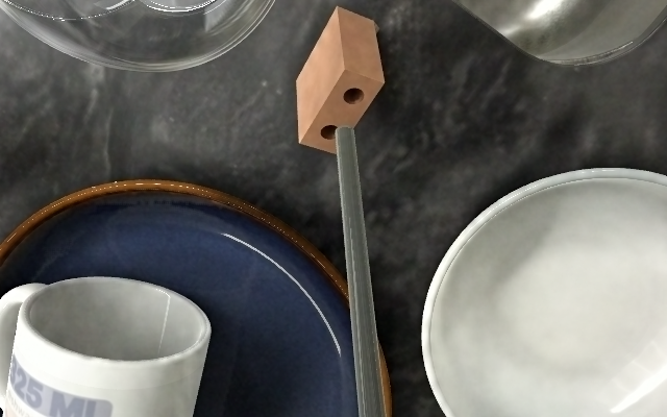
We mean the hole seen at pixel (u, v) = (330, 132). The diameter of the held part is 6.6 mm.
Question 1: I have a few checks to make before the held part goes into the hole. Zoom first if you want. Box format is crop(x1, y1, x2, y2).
crop(270, 60, 410, 200)
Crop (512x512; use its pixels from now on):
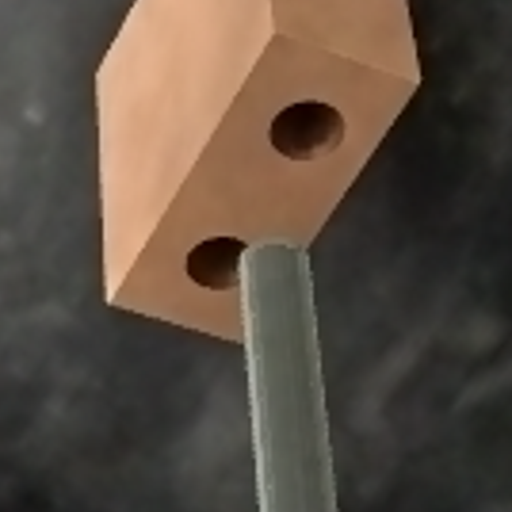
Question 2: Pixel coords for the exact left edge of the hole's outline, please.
[185, 267]
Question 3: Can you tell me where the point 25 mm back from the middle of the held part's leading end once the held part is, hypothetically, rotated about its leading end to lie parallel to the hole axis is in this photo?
[295, 460]
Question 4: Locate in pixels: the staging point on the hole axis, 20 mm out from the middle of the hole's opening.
[234, 411]
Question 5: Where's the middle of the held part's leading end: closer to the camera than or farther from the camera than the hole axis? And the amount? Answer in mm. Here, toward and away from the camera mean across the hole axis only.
Closer, 8 mm
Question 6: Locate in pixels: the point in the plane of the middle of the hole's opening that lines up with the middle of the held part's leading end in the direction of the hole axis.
[266, 200]
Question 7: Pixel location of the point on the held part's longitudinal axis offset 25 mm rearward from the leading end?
[293, 461]
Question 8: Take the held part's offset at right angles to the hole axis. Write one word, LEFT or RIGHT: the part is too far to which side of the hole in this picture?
RIGHT
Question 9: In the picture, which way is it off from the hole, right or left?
right
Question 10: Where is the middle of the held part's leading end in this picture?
[273, 262]
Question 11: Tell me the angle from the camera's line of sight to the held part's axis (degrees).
44°
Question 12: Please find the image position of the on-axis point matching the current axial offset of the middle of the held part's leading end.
[227, 325]
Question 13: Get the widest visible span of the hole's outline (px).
72 px
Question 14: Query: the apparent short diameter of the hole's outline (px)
52 px
